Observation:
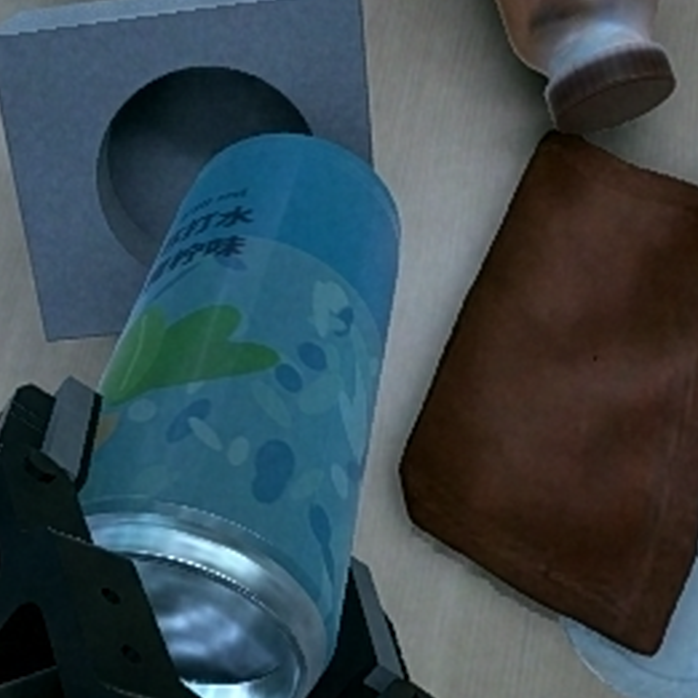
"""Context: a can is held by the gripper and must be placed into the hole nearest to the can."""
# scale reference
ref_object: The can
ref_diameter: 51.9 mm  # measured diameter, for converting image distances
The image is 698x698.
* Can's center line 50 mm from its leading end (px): [250, 364]
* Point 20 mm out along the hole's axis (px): [204, 203]

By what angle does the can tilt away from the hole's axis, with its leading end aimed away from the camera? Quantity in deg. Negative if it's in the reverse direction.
-16
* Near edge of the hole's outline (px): [209, 65]
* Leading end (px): [291, 229]
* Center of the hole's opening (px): [208, 180]

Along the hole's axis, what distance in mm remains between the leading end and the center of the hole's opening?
Can't tell exactly at this size: roughly 0 to 28 mm. A closer look would settle it.

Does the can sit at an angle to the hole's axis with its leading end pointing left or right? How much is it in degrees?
Right, 11°

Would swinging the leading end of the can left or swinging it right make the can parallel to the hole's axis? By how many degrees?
Left, 11°

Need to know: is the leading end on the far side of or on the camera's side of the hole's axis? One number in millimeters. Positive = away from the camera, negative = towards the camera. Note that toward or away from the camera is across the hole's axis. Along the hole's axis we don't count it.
+6.8

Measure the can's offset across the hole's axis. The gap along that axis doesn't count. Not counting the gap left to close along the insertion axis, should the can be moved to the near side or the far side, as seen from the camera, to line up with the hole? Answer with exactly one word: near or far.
near
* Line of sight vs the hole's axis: 15°

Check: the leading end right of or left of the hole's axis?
Right
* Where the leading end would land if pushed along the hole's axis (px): [289, 208]
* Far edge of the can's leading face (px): [292, 315]
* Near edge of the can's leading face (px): [290, 132]
